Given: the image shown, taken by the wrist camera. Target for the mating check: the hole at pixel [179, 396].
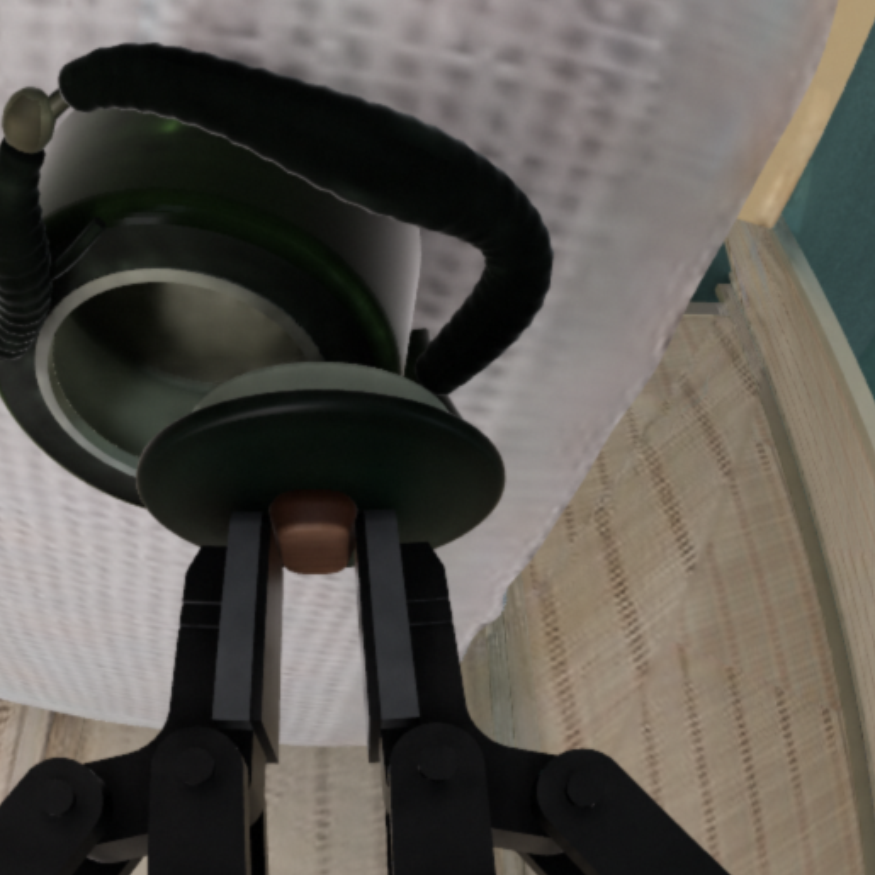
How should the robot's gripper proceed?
Tilt the held part's tail end 4 degrees left and 11 degrees to the near side, pivoting on its leading end. Shift the held part 27 mm left and 7 mm to the far side. Then guide it straight in.
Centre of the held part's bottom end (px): (320, 438)
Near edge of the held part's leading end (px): (347, 359)
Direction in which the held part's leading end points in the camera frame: [-0.05, -0.76, 0.65]
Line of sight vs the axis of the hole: 47 degrees
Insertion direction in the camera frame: [-0.03, -0.62, 0.78]
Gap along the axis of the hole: 12 mm
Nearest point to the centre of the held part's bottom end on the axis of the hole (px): (169, 441)
